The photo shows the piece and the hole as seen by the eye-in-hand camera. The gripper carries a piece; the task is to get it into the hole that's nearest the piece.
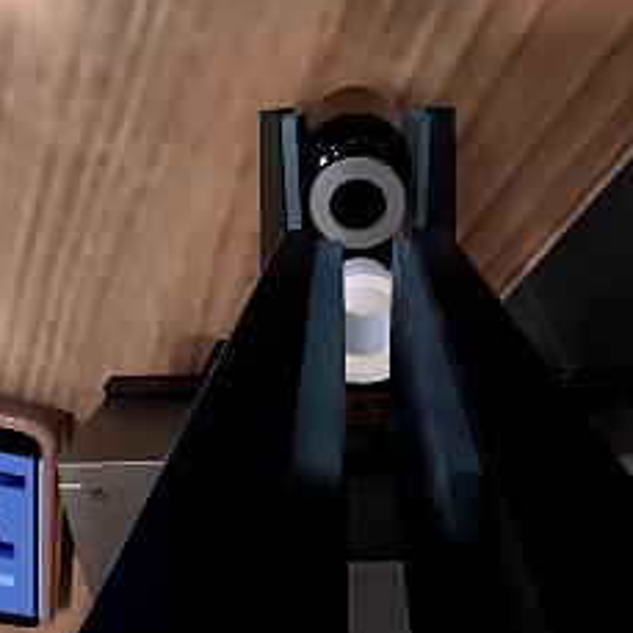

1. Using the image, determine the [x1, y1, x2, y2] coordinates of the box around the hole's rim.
[330, 179, 386, 232]
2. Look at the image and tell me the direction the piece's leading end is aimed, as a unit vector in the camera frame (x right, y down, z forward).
[-0.01, -0.52, 0.85]
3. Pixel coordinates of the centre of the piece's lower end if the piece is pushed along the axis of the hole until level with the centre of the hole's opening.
(356, 206)
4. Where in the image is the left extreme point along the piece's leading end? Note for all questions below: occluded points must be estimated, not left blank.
(326, 289)
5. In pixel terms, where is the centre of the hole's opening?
(358, 206)
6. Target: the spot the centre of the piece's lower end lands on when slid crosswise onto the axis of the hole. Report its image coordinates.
(362, 288)
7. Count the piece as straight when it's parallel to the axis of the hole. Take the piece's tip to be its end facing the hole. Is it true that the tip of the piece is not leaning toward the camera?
Yes
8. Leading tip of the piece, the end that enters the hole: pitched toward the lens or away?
Away
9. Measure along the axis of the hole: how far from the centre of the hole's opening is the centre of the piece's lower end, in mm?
29.7 mm
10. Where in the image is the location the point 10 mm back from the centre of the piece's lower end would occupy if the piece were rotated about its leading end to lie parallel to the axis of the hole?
(361, 327)
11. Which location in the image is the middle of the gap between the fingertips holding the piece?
(365, 339)
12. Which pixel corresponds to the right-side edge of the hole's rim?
(386, 205)
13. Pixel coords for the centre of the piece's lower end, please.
(360, 287)
